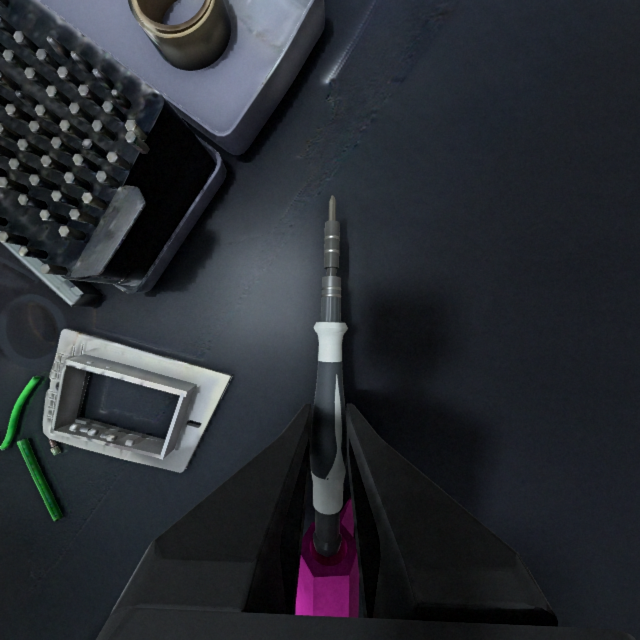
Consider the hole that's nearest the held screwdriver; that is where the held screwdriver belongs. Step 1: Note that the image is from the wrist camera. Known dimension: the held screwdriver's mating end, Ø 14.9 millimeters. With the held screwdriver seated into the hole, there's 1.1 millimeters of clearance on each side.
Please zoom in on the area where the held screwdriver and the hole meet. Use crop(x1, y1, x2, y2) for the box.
crop(220, 400, 390, 570)
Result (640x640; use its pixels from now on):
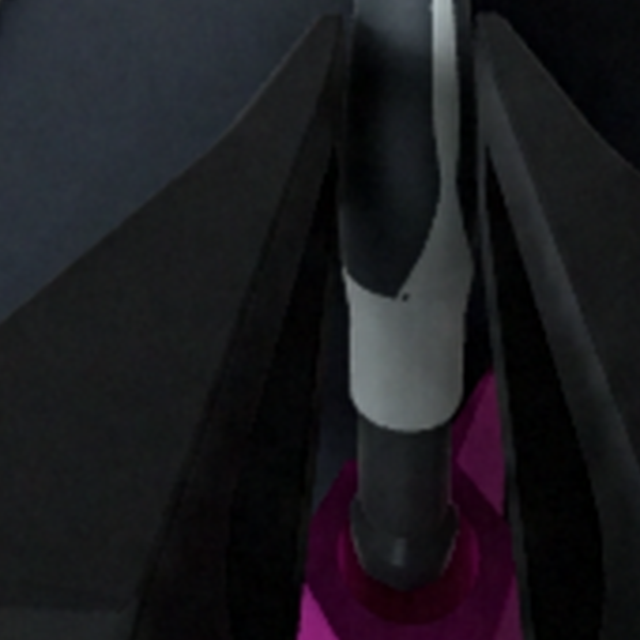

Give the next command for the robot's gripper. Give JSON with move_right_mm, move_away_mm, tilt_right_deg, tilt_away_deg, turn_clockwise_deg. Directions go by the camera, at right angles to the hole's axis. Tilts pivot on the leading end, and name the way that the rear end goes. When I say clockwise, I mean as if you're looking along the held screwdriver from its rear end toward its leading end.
{"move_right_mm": 0.6, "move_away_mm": -0.2, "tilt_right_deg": 0, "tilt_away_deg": -4, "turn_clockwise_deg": 0}

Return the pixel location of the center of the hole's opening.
(408, 549)

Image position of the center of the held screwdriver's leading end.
(403, 542)

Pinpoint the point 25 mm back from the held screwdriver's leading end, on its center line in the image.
(406, 333)

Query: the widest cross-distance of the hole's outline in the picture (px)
144 px

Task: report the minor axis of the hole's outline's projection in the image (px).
137 px

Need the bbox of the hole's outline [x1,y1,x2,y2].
[338, 484, 478, 625]

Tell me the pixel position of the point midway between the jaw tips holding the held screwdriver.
(409, 53)

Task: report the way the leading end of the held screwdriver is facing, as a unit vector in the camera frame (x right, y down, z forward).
[-0.02, 1.00, -0.03]

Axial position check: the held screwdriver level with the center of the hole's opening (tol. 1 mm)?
Yes

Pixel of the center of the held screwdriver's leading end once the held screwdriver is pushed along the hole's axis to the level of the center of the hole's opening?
(403, 547)
